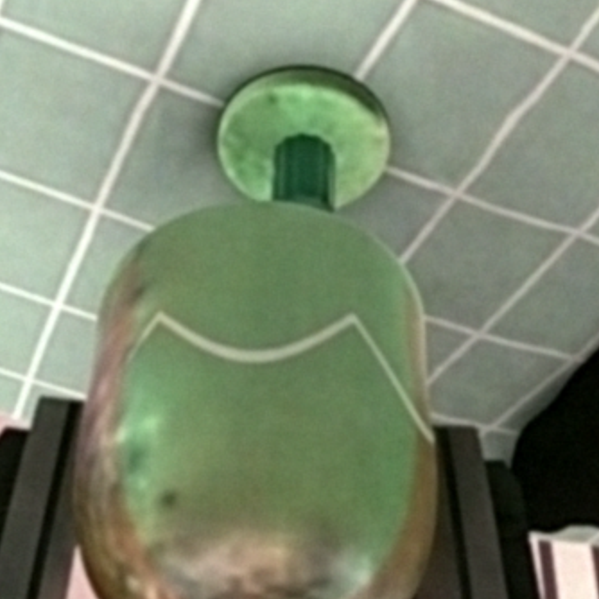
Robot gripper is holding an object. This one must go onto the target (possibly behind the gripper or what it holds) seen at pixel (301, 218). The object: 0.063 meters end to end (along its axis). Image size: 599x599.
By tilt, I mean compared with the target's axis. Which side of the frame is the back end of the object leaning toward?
Right
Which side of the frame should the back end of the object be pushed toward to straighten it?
Left
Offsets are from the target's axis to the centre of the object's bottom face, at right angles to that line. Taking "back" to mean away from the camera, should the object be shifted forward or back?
forward
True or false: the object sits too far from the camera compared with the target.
True
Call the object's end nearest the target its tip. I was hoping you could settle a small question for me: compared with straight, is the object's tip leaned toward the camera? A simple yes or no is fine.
No
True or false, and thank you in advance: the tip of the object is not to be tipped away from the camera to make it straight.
True
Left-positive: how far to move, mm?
-6.8 mm
